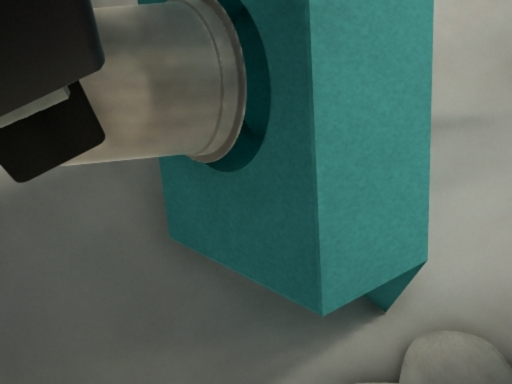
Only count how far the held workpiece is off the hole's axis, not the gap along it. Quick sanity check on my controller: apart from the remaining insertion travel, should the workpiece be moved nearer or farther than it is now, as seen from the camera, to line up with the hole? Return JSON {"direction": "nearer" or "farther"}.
{"direction": "nearer"}
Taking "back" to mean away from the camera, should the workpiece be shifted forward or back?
forward
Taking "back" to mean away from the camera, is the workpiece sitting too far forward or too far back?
too far back
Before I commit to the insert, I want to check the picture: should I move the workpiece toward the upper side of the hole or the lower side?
Move it toward the lower side in the picture.
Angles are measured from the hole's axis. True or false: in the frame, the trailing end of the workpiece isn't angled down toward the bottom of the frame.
True
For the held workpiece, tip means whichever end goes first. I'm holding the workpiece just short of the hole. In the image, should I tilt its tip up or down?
Up
